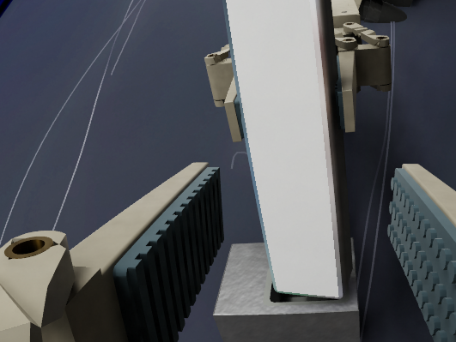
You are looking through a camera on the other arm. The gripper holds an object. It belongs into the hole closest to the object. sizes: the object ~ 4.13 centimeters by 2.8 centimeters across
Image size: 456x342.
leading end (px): (314, 282)

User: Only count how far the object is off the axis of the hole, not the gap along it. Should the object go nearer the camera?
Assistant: No

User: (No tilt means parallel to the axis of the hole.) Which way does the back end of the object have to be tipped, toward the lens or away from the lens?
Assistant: Toward the lens

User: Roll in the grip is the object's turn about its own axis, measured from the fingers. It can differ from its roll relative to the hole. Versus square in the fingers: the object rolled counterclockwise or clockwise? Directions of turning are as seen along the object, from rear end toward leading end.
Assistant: clockwise
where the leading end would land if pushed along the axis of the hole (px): (314, 287)
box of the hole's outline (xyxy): [269, 265, 342, 302]

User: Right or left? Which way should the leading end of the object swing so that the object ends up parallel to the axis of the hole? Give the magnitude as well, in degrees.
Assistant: 0°
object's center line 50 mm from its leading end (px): (304, 207)
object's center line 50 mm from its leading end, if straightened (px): (305, 211)

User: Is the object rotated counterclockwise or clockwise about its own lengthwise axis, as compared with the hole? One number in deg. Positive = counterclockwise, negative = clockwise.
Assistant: -13

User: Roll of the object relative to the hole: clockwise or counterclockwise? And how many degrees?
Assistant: clockwise, 13°
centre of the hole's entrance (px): (306, 283)

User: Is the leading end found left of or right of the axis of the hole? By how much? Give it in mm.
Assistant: right, 4.6 mm
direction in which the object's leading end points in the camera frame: [0.10, 0.87, 0.48]
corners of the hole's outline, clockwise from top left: (273, 268), (341, 265), (342, 299), (269, 302)
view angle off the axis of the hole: 45°
